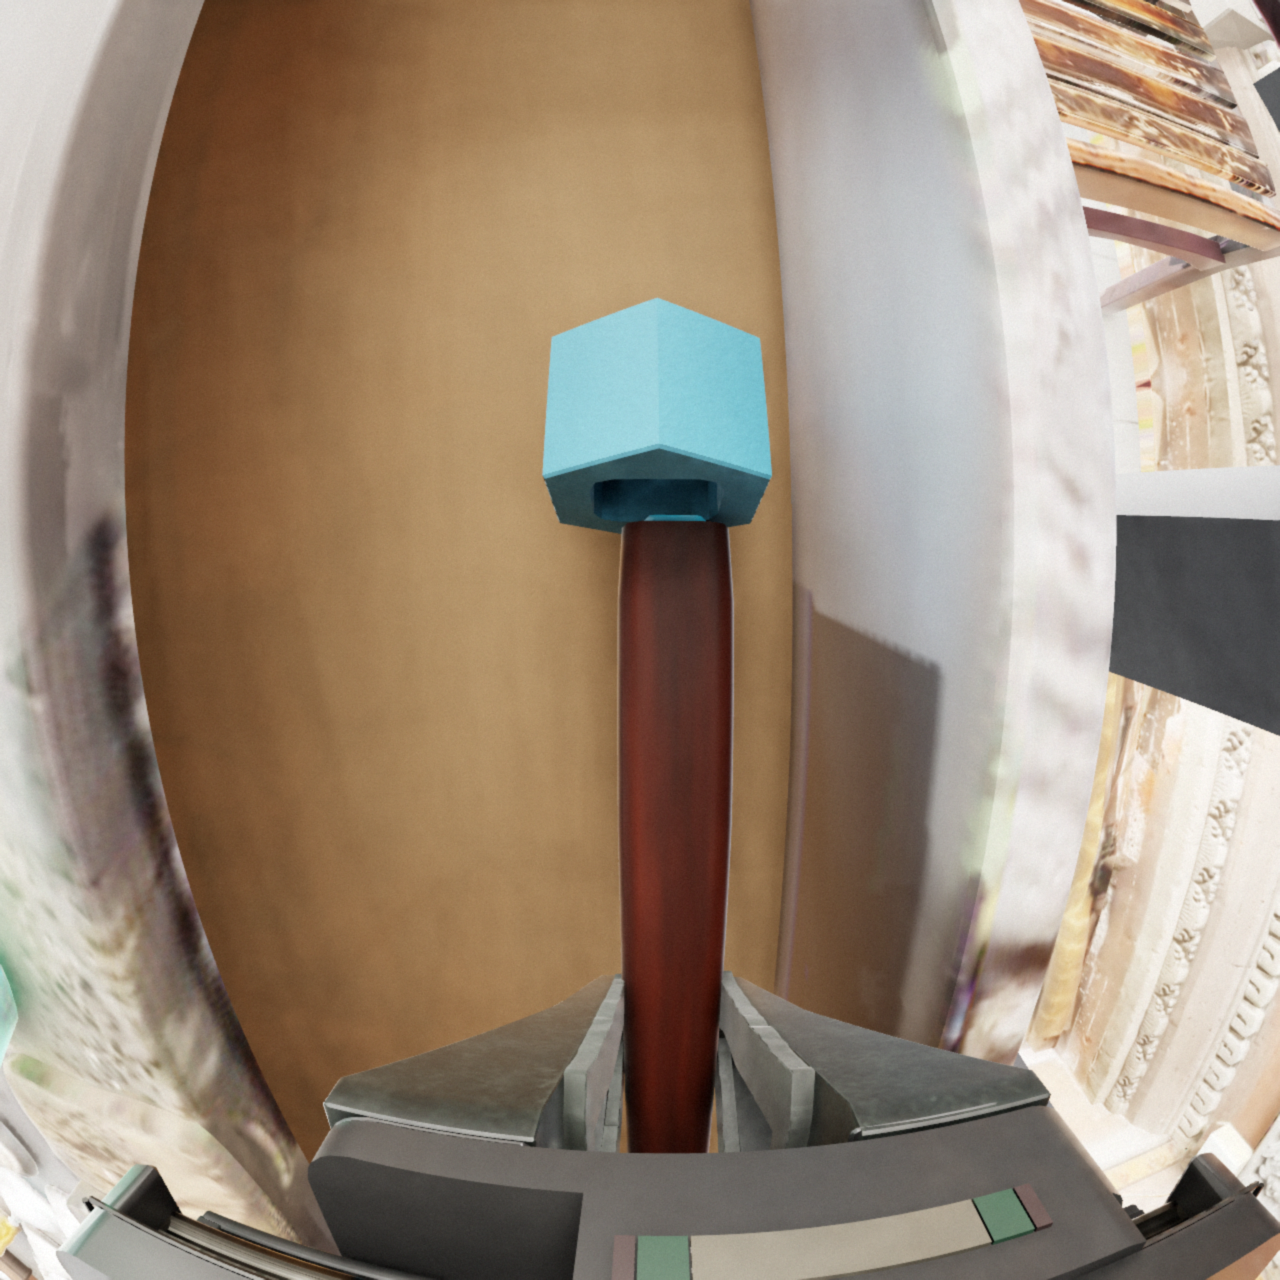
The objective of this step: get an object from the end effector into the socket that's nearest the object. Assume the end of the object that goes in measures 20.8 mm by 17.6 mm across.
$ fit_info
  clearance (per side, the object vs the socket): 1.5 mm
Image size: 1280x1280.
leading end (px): [674, 521]
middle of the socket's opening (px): [656, 501]
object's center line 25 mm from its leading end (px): [674, 648]
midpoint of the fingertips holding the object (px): [670, 999]
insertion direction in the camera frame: [0.00, -0.98, 0.17]
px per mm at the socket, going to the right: 5.4
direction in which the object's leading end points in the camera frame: [0.01, -0.98, 0.18]
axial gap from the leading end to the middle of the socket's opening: 1 mm
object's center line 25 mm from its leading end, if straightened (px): [676, 648]
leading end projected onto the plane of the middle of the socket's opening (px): [674, 516]
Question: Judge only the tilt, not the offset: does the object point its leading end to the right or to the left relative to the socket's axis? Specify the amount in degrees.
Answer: 1° right
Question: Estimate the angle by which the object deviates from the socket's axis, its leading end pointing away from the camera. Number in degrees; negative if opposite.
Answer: 0
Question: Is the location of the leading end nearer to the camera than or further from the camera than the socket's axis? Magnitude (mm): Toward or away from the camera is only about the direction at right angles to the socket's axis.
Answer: 8 mm further
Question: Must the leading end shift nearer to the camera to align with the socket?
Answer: yes
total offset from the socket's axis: 9 mm
